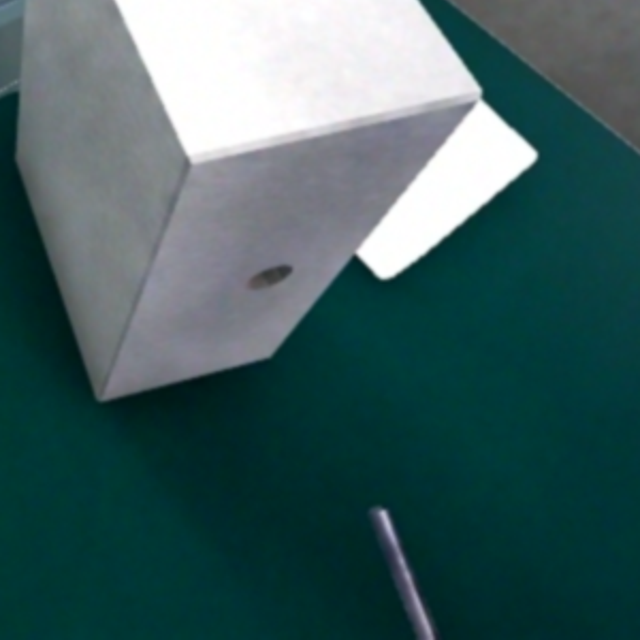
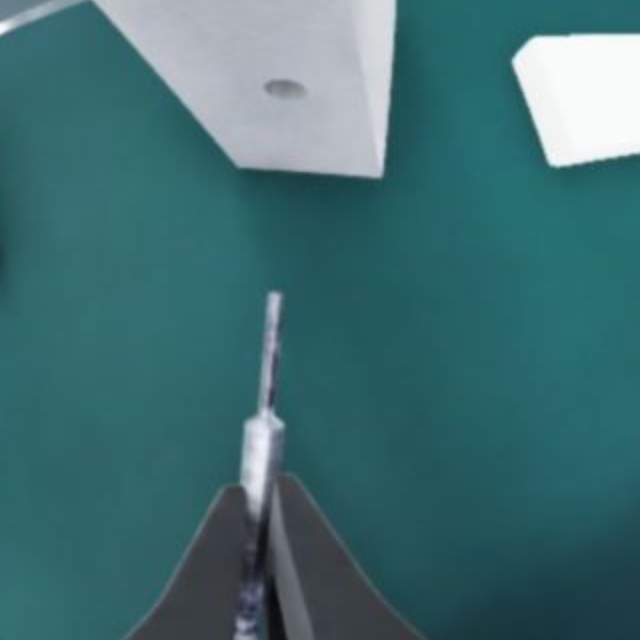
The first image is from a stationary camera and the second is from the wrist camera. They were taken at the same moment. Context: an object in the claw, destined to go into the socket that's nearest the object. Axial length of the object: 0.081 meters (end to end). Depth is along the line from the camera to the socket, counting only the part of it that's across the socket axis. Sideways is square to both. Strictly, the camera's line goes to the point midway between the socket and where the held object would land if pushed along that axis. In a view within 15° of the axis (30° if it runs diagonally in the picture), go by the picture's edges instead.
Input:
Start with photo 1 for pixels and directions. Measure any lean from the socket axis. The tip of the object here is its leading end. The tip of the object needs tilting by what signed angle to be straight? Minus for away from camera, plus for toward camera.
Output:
-10.8°

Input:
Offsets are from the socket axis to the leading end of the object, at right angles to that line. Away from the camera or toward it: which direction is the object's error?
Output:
Away from the camera.

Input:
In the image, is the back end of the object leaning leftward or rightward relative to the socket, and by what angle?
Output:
Leftward, 4.0°

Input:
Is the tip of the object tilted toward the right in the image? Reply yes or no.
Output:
yes
